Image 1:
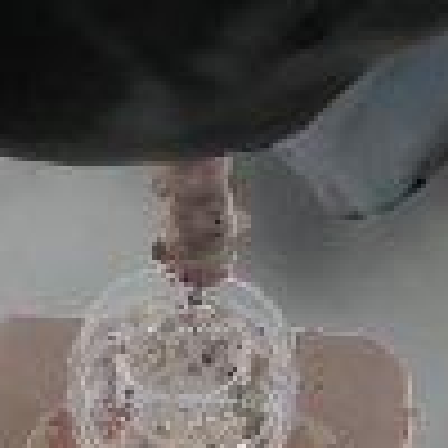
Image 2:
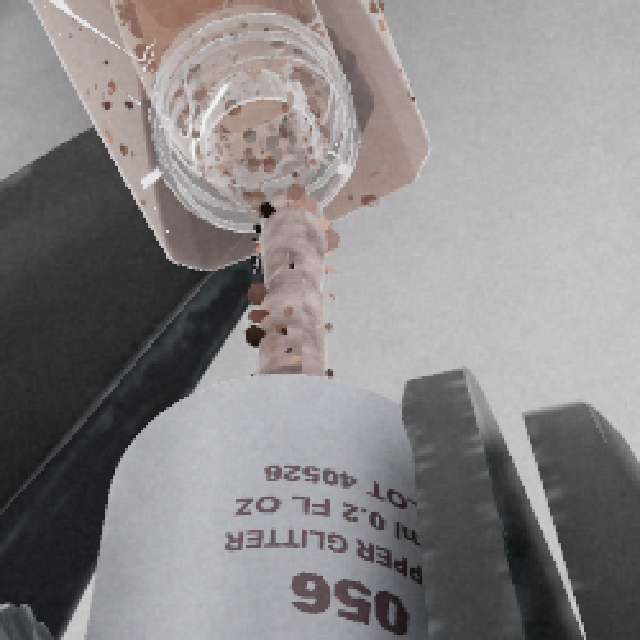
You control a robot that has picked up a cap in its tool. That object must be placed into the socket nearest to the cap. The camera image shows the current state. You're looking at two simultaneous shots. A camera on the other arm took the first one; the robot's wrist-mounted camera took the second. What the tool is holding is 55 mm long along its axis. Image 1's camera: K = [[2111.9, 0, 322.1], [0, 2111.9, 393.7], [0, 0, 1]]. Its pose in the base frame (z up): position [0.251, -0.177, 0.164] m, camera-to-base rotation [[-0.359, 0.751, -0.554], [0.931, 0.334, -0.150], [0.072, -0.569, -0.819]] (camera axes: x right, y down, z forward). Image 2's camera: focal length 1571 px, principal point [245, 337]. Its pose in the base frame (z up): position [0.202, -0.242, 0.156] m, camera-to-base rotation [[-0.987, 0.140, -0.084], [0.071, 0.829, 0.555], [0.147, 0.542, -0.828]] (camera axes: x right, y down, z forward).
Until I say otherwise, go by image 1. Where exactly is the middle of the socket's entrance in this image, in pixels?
[183, 342]
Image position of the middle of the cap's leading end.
[197, 261]
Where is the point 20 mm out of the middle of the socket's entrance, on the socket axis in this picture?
[191, 68]
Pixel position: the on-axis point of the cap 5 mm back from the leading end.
[192, 210]
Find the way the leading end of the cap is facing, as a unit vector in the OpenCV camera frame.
[-0.01, 0.42, 0.91]
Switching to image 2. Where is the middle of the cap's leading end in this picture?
[294, 206]
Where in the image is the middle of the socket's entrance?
[263, 154]
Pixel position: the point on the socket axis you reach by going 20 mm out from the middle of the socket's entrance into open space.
[331, 346]
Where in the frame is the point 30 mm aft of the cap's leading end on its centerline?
[285, 596]
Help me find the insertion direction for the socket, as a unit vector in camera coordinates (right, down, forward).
[-0.15, -0.54, 0.83]
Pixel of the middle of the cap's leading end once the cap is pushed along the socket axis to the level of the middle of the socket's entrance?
[276, 157]
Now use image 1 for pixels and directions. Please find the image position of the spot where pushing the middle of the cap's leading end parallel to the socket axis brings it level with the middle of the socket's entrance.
[194, 333]
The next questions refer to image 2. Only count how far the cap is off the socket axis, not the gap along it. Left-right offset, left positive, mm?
-1 mm
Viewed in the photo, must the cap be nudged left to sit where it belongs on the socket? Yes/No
Yes
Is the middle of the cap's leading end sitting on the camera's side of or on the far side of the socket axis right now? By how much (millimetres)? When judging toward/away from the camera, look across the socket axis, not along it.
0 mm
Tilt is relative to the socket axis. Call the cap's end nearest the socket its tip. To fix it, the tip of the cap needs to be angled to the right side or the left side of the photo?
It needs to be angled to the left side.
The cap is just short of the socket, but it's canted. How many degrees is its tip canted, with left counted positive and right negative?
-10°
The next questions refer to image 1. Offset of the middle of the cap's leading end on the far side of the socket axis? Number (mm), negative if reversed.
1
